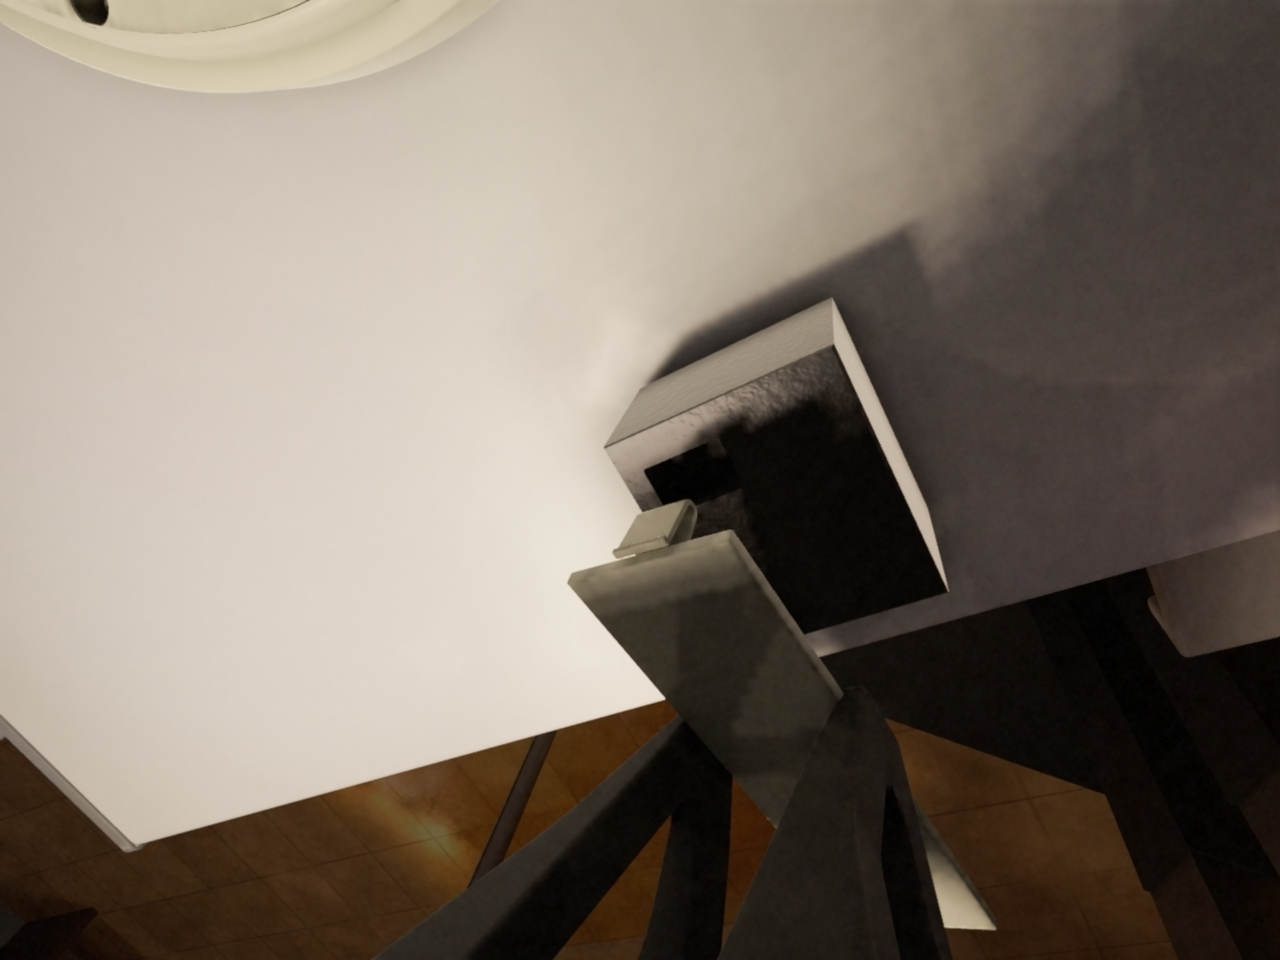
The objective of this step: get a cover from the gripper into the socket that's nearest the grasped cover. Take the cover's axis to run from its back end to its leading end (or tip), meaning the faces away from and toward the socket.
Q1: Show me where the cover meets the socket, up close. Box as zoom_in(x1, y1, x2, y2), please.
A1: zoom_in(600, 350, 830, 580)
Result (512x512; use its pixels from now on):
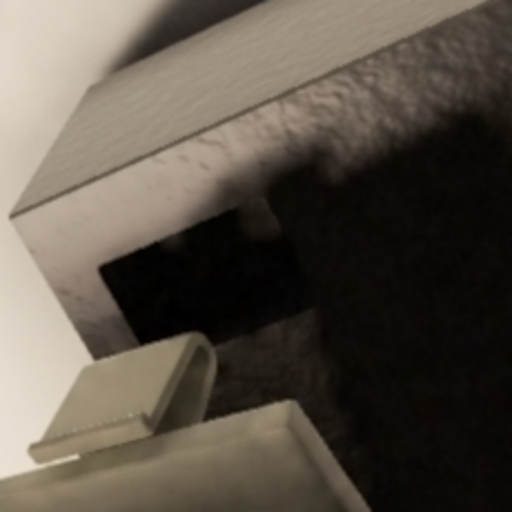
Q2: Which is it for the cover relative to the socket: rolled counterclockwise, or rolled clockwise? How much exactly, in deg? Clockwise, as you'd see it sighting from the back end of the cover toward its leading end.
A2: 0°
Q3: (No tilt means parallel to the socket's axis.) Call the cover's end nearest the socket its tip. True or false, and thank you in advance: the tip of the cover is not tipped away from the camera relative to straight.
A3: True
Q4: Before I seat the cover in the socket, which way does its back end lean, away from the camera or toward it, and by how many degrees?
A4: Away from the camera, by 14 degrees.
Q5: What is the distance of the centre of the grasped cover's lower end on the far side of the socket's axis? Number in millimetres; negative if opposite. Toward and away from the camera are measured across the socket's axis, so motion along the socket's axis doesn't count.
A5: -0.5
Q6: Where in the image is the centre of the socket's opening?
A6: [206, 285]
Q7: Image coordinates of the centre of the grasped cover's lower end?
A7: [152, 356]
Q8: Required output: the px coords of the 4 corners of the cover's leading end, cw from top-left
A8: [85, 355], [196, 320], [221, 357], [111, 390]
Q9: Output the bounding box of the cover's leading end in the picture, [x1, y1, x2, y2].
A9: [85, 320, 221, 390]
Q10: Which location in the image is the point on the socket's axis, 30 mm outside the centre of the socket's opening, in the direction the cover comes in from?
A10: [132, 503]
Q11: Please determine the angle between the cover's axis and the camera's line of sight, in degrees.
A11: 45°
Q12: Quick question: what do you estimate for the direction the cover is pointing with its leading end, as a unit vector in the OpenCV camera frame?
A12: [0.27, -0.63, 0.73]
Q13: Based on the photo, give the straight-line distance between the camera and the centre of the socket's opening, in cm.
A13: 12.8 cm
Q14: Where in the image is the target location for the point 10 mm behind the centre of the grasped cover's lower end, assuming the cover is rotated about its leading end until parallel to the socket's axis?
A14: [124, 430]
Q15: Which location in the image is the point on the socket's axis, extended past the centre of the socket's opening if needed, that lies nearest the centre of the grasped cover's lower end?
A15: [177, 371]
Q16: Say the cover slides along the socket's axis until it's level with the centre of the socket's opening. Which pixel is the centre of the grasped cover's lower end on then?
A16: [183, 272]
